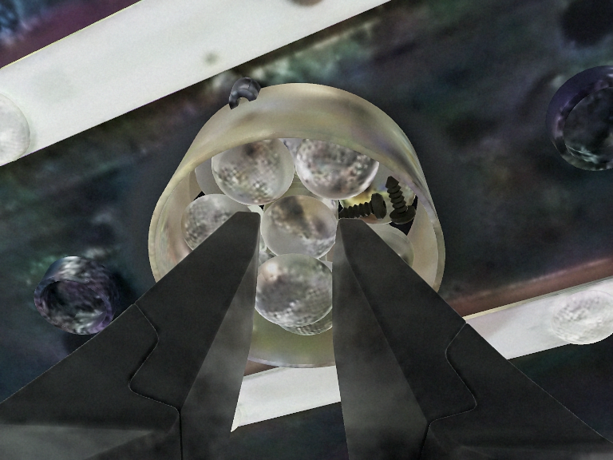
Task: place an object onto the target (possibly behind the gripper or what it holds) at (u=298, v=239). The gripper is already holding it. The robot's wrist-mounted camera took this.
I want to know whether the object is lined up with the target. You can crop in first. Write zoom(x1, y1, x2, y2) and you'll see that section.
zoom(230, 150, 420, 340)
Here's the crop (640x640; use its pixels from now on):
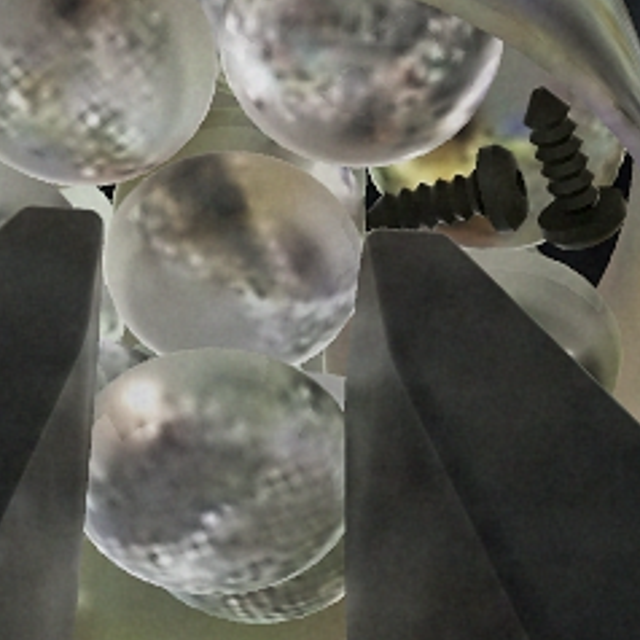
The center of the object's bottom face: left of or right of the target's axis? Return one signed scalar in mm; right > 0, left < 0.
0
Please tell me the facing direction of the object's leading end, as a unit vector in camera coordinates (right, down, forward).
[-0.01, -0.56, 0.83]
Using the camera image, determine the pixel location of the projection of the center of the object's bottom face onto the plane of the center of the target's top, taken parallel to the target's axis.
[231, 307]
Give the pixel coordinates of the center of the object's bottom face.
[214, 463]
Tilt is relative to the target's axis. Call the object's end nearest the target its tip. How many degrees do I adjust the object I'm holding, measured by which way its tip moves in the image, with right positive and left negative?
3.2°
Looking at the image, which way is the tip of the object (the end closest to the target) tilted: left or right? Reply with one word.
left
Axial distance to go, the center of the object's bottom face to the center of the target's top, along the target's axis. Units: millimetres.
14 mm
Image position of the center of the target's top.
[229, 300]
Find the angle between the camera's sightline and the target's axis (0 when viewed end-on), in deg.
35.9°
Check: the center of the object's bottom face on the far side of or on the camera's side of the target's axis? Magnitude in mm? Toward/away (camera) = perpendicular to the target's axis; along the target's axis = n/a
0 mm
